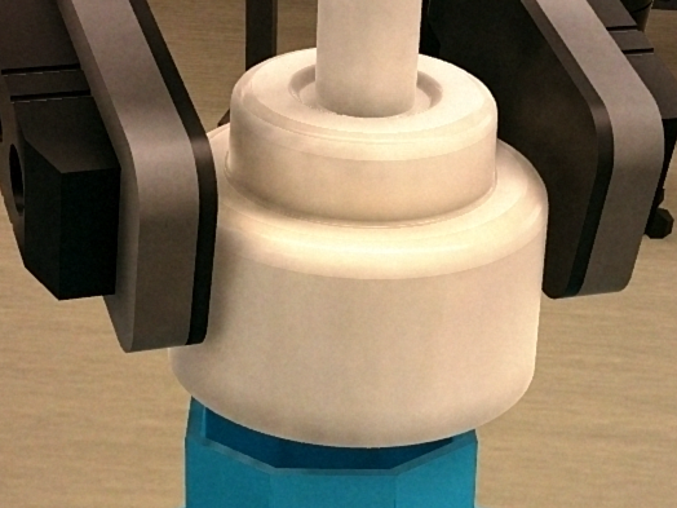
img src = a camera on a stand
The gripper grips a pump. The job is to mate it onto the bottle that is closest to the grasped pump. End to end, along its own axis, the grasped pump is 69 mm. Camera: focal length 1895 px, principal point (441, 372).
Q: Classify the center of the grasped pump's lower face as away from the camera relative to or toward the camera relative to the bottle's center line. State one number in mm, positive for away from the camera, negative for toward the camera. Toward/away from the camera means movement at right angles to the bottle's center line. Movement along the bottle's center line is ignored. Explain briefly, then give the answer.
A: Leading end at (352, 350), bottle at (331, 414)
Gap along the axis ≈ 6.9 mm
Pushed straight on, it lands at (350, 415)
Its miss has a component of 0.2 px away from the camera
Scale that way ≈ 4.03 px/mm
Offset = 0.2 / 4.03 = 0.0 mm
=> 0.0

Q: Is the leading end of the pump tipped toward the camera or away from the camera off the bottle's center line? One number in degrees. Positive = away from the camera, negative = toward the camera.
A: 8
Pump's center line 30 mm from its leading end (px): (367, 57)
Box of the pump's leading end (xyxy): [168, 267, 534, 447]
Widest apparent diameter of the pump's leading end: 366 px
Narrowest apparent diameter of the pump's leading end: 180 px
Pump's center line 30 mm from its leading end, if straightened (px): (360, 43)
